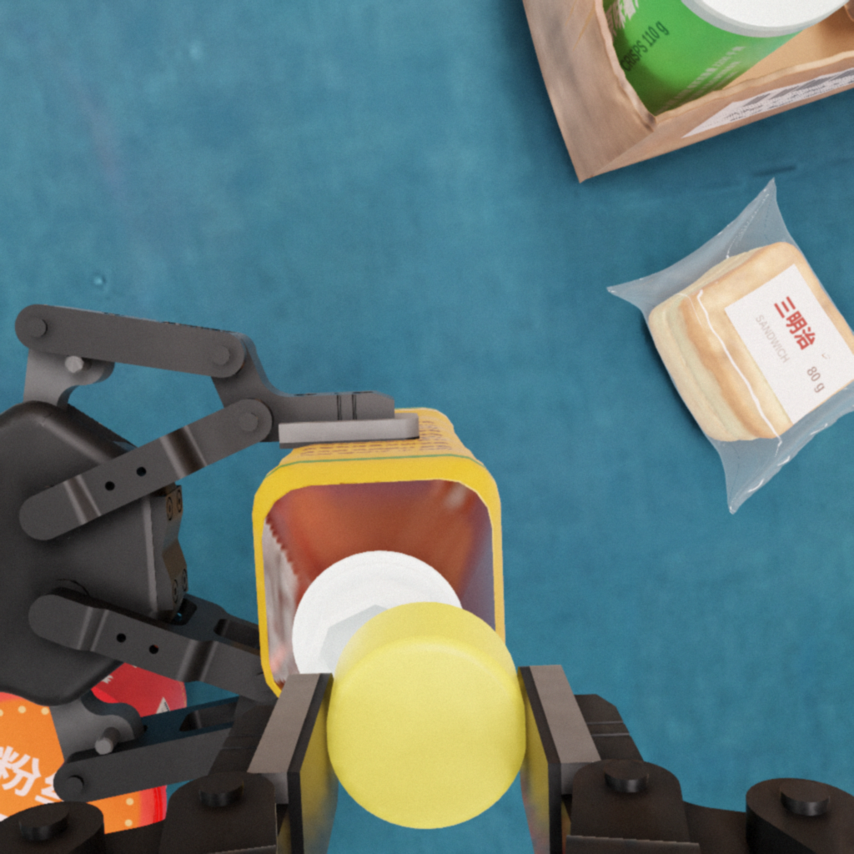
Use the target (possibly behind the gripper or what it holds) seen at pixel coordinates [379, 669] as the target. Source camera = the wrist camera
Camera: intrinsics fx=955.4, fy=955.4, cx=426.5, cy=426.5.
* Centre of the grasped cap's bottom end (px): [425, 690]
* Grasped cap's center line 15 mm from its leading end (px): [426, 730]
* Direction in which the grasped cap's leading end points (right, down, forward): [-0.02, -0.13, 0.99]
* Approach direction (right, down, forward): [-0.04, -0.10, 0.99]
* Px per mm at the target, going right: 5.9
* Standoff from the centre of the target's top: 3.4 mm
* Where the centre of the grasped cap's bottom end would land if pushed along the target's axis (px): [424, 683]

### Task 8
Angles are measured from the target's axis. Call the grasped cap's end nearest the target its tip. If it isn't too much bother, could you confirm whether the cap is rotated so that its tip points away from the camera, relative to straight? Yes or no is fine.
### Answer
No

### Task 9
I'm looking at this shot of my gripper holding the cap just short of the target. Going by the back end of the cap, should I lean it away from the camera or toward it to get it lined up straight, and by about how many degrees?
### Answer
Toward the camera, 2°

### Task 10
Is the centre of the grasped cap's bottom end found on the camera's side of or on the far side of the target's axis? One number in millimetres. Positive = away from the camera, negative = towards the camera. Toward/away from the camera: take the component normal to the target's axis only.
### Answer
2.9

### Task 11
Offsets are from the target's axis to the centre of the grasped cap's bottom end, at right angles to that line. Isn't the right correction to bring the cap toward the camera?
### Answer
Yes

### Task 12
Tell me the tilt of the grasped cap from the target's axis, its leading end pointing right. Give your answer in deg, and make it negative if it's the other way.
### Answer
1
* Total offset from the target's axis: 8.1 mm
